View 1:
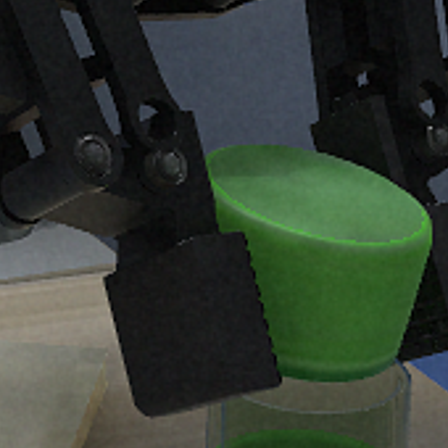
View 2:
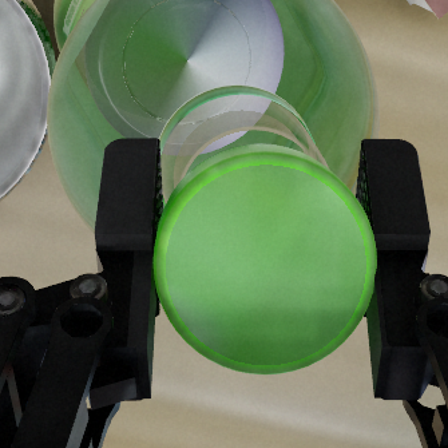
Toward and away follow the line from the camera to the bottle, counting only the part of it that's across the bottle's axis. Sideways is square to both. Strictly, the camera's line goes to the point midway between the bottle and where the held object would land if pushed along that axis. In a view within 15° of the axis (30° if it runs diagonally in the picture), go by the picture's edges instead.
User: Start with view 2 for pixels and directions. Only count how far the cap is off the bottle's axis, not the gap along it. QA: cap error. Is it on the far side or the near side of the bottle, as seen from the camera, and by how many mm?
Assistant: Far side, 5.3 mm

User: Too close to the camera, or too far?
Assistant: Too far.

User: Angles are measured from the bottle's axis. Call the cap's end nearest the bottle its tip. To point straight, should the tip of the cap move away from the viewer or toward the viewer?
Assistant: toward

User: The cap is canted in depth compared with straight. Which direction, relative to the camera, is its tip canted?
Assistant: Away from the camera

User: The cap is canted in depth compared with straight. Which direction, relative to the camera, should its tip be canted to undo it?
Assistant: Toward the camera
